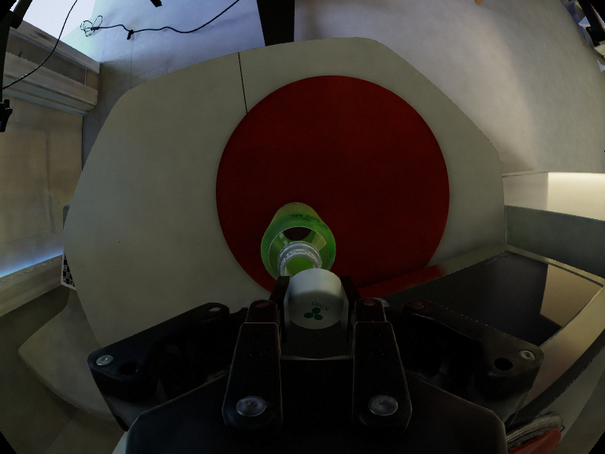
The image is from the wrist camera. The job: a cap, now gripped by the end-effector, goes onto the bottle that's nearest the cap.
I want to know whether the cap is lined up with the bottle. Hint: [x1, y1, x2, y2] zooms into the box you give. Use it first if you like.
[270, 220, 370, 320]
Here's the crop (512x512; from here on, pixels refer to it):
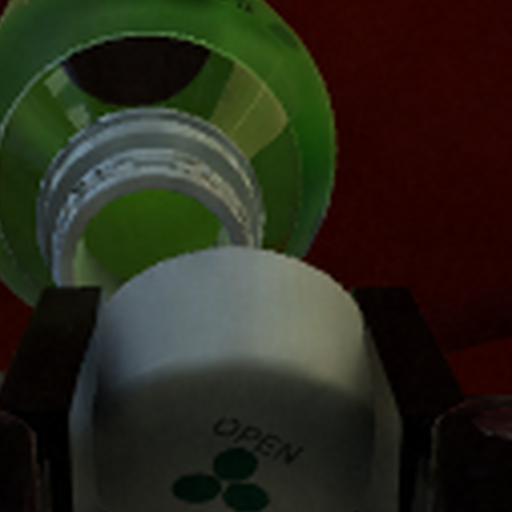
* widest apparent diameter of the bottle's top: 195 px
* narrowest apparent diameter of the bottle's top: 180 px
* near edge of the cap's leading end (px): [209, 242]
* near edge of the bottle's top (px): [139, 173]
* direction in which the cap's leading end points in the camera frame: [0.03, -0.47, 0.88]
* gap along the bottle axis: 28.2 mm
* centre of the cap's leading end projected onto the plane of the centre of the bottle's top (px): [211, 265]
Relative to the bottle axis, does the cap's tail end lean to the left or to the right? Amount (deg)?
7 degrees left
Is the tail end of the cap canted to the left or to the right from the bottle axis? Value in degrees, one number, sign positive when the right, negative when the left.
-7
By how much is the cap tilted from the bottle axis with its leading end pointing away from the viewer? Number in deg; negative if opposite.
-18
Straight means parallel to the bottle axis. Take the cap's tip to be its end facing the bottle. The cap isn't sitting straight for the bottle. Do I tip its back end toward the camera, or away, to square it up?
Toward
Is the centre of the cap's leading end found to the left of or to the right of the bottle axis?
right
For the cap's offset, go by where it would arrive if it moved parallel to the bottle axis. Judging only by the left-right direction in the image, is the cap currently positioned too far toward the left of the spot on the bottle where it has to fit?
No
